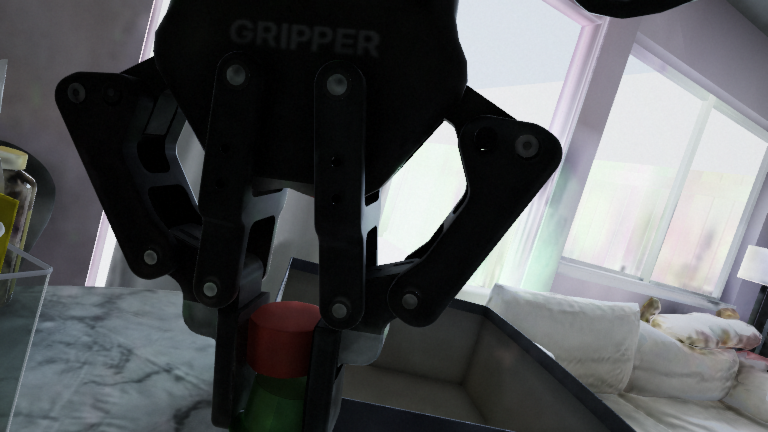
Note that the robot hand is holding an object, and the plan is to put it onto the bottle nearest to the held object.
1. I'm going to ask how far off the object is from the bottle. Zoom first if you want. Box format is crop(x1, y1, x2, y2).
crop(220, 280, 370, 430)
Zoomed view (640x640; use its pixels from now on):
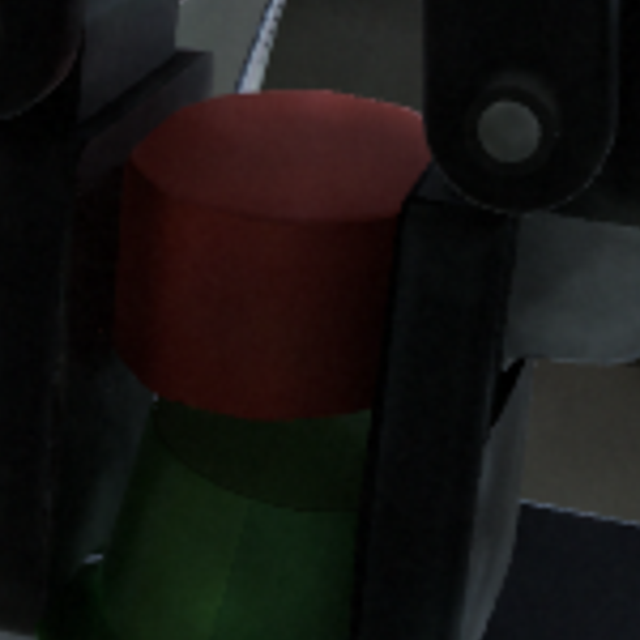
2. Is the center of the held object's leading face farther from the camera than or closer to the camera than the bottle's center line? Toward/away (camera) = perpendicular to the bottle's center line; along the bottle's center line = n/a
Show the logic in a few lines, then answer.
Bottom at (284, 335), bottle at (297, 429)
Gap along the axis ≈ 4.3 mm
Pushed straight on, it lands at (268, 389)
Its miss has a component of 32.1 px farther from the camera
Scale that way ≈ 6.93 px/mm
Offset = 32.1 / 6.93 = 4.6 mm
So: Farther
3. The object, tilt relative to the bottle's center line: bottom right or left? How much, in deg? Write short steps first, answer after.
Bottom at (284, 335)
10 mm back along its center line: (294, 206)
If it were straight, that would be at (321, 206)
The difference has a component of 25.5 px left
At about 14.05 px/mm, that's 25.5 / 14.05 = 1.8 mm
Its upper end leans asin(1.8 / 10) = 10° that way, so its bottom points right
So: Right, 10°
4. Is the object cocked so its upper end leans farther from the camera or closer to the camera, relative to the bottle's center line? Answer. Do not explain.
Closer
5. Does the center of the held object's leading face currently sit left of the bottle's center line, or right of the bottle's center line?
Left
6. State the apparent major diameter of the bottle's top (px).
290 px
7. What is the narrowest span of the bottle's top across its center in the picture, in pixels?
145 px
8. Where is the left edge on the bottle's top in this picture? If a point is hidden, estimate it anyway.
(152, 394)
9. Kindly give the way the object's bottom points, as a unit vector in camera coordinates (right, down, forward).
[-0.11, 0.98, 0.18]
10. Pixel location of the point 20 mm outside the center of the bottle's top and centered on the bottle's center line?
(374, 163)
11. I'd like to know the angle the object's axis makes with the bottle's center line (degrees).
11°
